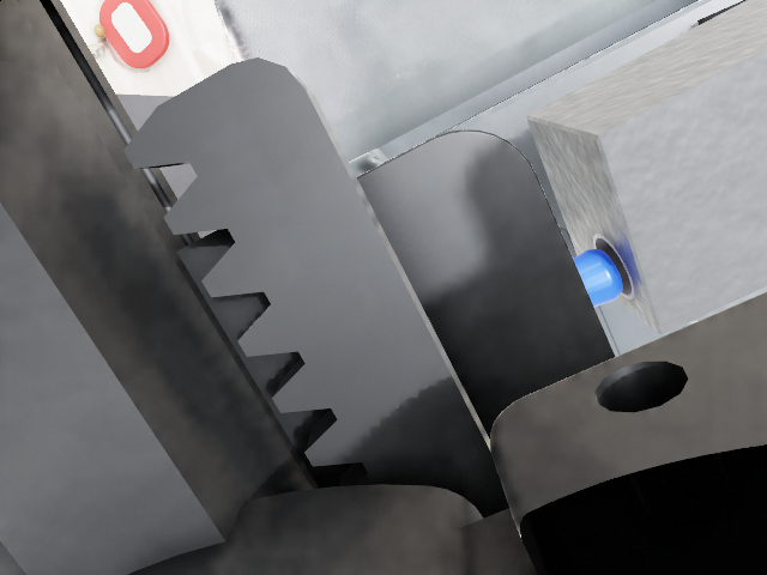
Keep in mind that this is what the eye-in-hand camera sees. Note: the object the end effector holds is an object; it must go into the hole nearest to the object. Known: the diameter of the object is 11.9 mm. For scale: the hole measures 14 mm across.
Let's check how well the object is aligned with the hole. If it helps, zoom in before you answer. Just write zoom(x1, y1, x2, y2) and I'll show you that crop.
zoom(560, 190, 680, 310)
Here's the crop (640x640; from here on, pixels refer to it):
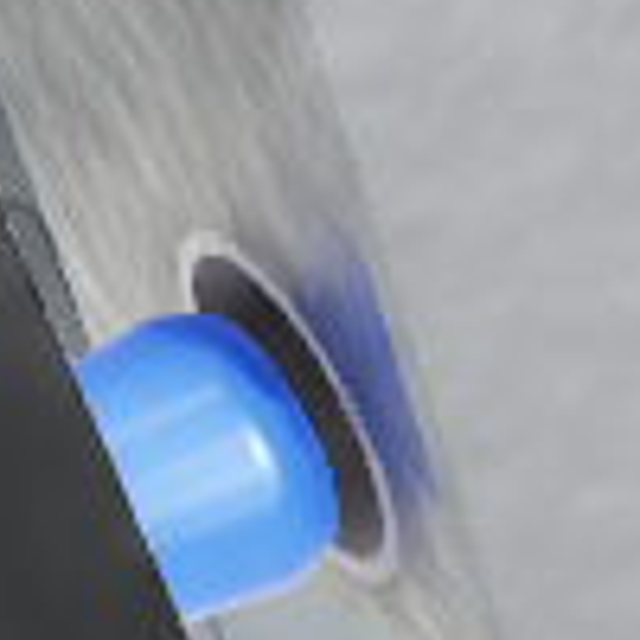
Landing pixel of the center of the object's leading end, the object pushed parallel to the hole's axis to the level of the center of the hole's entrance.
(311, 407)
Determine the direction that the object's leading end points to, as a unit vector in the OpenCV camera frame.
[0.89, -0.44, -0.13]
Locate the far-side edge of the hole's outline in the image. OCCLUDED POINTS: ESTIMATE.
(241, 427)
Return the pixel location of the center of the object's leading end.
(275, 424)
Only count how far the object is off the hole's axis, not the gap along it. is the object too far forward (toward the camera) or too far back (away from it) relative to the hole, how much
too far forward, 3 mm
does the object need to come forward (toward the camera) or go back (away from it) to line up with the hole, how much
back, 3 mm
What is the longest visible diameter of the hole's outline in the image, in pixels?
348
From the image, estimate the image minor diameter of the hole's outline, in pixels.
100
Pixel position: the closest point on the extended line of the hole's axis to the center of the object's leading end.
(250, 423)
